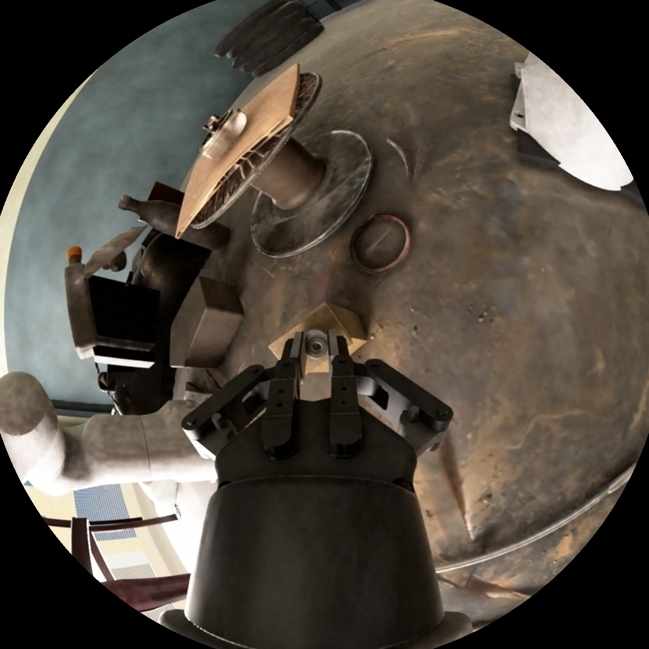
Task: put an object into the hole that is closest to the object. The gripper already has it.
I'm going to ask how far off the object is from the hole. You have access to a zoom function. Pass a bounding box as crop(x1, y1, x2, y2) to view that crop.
crop(260, 310, 360, 410)
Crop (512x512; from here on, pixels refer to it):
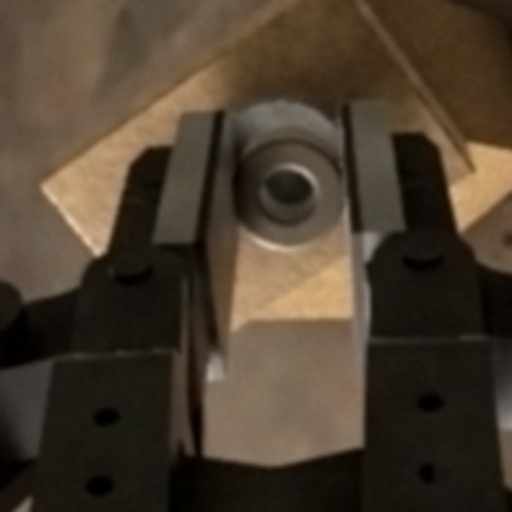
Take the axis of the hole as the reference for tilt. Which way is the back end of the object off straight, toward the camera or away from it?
Toward the camera, by 7°.
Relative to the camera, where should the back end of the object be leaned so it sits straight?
Away from the camera
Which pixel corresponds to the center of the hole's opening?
[280, 168]
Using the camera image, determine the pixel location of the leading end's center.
[290, 179]
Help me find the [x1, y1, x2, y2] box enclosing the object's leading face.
[234, 125, 345, 233]
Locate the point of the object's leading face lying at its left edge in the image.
[235, 174]
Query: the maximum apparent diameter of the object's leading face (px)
111 px
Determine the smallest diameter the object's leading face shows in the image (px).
107 px
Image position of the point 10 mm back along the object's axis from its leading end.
[287, 194]
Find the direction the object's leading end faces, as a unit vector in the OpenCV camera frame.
[0.00, -0.13, 0.99]
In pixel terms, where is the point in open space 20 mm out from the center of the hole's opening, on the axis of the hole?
[275, 215]
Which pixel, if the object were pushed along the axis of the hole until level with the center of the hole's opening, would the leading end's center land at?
[291, 170]
